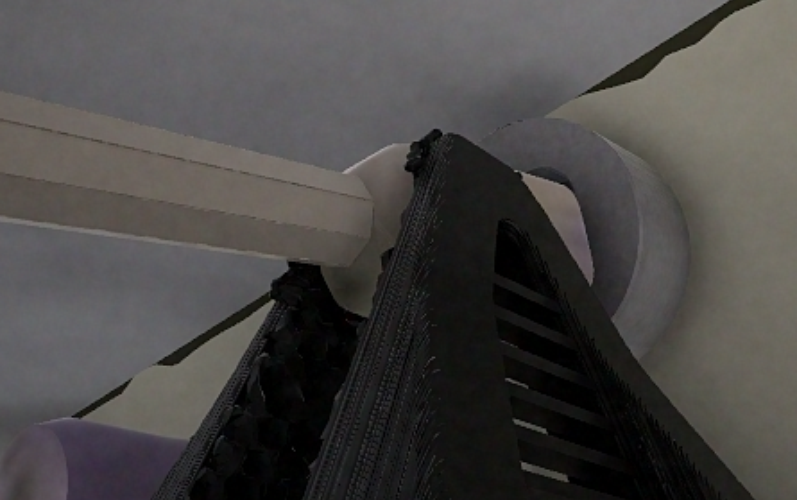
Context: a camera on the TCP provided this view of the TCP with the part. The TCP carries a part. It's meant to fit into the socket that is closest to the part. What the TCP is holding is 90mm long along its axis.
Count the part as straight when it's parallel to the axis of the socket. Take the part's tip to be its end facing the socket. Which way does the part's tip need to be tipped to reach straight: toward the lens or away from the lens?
Away from the lens, by 5°.

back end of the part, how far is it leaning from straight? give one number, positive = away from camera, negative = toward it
+5°

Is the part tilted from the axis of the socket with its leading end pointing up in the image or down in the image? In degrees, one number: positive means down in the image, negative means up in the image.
-4

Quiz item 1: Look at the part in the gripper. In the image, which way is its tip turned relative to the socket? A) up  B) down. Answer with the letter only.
A

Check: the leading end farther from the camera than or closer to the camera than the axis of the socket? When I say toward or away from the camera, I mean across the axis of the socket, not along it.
closer

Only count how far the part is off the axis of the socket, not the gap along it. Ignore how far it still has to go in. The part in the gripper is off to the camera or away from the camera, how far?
To the camera, 6.4 mm.
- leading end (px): (542, 258)
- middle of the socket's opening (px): (522, 240)
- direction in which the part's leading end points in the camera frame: [0.65, 0.21, 0.73]
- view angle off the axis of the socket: 34°
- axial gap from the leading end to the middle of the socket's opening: 0.25 cm
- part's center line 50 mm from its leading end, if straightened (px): (326, 194)
